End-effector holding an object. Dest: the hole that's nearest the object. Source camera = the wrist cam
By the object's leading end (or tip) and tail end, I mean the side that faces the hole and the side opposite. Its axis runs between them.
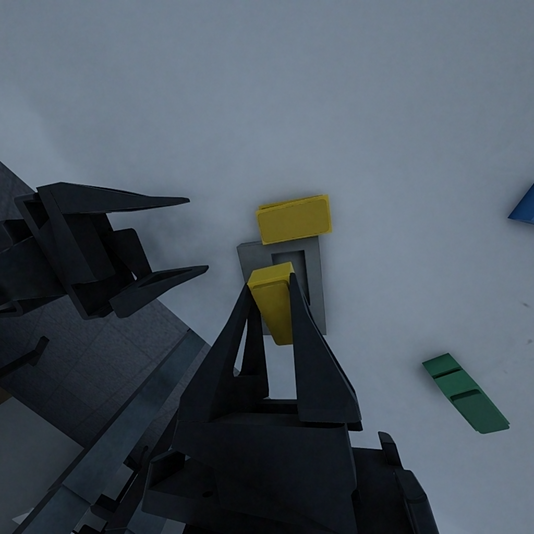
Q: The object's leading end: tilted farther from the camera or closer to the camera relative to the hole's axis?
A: closer

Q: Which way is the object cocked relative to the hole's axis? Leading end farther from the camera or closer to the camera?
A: closer

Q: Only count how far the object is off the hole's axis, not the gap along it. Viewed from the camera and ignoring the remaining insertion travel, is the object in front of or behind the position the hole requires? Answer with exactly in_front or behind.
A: in_front

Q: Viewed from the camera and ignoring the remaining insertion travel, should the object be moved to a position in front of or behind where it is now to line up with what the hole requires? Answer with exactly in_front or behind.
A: behind

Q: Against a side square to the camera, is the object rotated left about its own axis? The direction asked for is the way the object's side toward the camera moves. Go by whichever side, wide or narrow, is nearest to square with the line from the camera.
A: yes

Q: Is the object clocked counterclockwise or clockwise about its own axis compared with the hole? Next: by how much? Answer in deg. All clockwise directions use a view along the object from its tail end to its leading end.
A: 8° counterclockwise

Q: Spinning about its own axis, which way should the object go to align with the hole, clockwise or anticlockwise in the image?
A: It should go clockwise.

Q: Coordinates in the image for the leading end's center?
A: [283, 297]

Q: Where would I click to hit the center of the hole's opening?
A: [291, 280]

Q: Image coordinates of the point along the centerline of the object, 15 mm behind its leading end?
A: [281, 310]

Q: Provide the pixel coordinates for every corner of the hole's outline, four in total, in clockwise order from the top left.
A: [270, 253], [304, 249], [310, 305], [280, 306]

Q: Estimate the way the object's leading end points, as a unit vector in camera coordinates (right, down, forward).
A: [0.16, -0.49, 0.86]

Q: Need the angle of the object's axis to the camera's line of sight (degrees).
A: 39

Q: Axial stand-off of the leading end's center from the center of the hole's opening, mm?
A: Can't tell exactly at this size: probably 44 to 66 mm. A closer look would help.

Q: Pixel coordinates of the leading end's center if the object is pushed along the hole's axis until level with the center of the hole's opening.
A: [289, 272]
